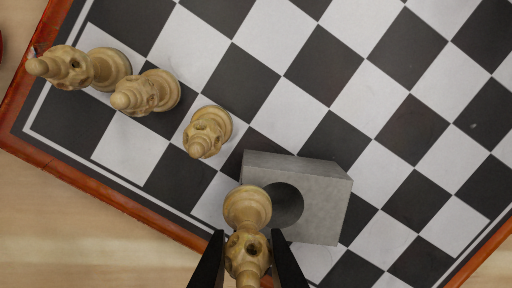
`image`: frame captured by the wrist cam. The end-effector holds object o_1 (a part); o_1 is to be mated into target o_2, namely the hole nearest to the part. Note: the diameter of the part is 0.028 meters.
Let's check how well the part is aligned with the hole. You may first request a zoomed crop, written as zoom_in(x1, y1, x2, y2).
zoom_in(160, 118, 330, 288)
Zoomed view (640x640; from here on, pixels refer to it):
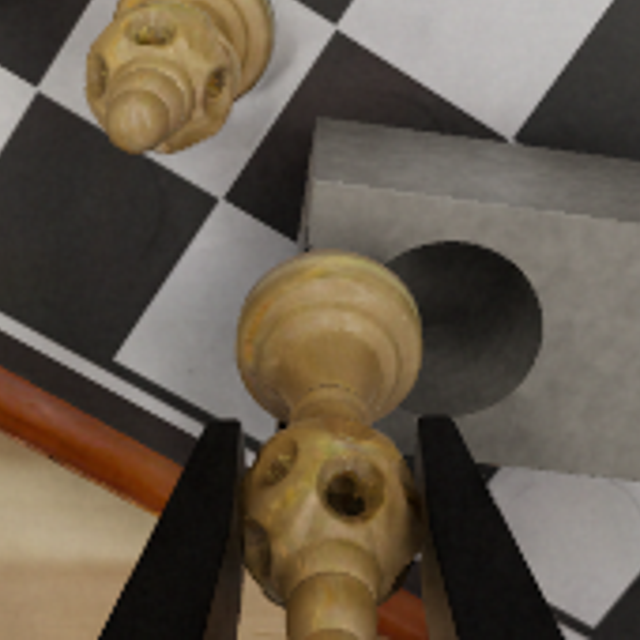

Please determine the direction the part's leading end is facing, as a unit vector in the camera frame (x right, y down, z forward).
[-0.02, -0.33, 0.95]

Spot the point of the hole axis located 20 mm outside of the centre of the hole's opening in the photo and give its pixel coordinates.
[463, 397]

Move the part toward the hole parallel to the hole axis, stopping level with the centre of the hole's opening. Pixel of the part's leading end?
[329, 313]

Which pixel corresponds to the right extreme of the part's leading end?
[417, 314]

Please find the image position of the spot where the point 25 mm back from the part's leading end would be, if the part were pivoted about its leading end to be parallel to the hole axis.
[330, 411]

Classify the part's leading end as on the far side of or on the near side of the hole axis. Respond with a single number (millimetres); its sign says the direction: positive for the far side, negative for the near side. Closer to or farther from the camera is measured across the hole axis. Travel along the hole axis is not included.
-5.7

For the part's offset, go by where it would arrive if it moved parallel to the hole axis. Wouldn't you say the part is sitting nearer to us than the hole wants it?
Yes

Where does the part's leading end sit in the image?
[329, 324]

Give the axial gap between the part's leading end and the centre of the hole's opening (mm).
3.9

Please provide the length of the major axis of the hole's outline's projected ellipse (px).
193

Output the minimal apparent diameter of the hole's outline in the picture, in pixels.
175

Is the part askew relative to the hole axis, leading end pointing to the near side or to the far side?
Near side

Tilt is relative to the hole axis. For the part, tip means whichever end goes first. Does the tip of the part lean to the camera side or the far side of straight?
It leans to the camera side, by 5°.

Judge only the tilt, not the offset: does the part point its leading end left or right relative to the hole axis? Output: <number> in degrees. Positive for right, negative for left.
1

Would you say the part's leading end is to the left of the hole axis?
Yes

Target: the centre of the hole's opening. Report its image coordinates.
[447, 331]

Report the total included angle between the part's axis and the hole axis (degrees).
5
